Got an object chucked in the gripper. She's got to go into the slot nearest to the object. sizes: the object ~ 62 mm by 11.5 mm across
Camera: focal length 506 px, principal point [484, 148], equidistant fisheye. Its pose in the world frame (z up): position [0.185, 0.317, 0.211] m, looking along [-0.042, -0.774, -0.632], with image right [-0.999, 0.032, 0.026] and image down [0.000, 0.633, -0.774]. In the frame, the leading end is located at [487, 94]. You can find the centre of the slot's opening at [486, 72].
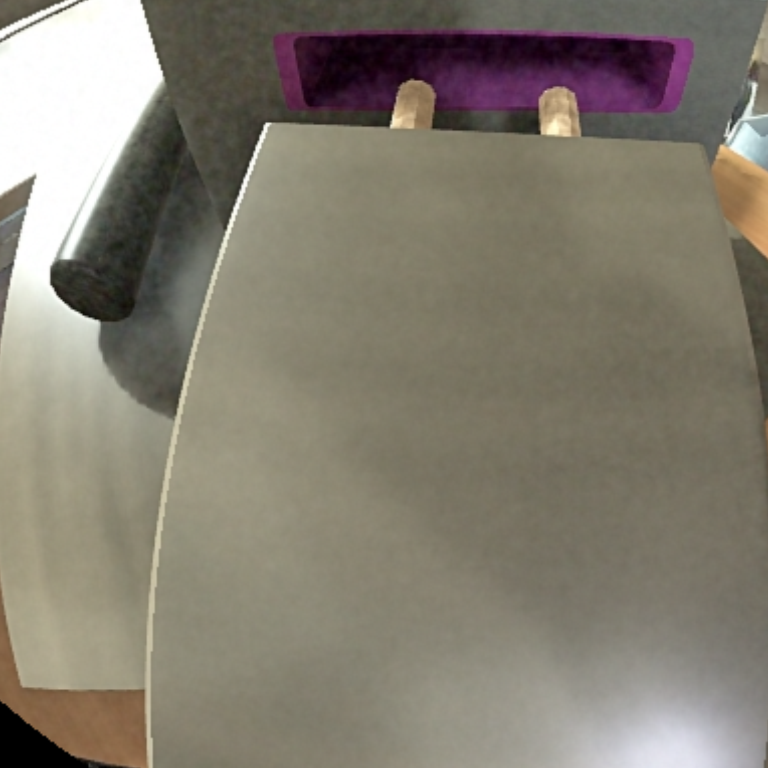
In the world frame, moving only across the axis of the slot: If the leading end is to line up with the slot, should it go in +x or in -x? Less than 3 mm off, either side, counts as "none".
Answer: none
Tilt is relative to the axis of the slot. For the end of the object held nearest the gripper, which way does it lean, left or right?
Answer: left
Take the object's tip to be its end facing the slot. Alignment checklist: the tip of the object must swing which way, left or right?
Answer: left
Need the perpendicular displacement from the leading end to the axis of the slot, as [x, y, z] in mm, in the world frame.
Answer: [-0.2, 0.0, 0.0]
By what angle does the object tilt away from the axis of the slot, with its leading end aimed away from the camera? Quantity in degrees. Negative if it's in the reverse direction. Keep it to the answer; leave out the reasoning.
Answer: -11
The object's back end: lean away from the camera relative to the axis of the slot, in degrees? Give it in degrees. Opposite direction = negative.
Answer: 11
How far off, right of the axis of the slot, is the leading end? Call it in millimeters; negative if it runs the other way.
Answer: 0
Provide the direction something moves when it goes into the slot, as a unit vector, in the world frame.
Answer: [0.00, -1.00, 0.00]
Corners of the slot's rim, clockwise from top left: [292, 37], [677, 42], [660, 109], [305, 107]
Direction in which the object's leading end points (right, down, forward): [0.03, -0.77, 0.64]
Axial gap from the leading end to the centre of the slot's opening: 7 mm
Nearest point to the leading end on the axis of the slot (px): [488, 94]
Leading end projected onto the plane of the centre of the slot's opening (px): [485, 71]
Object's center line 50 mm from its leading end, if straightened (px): [508, 415]
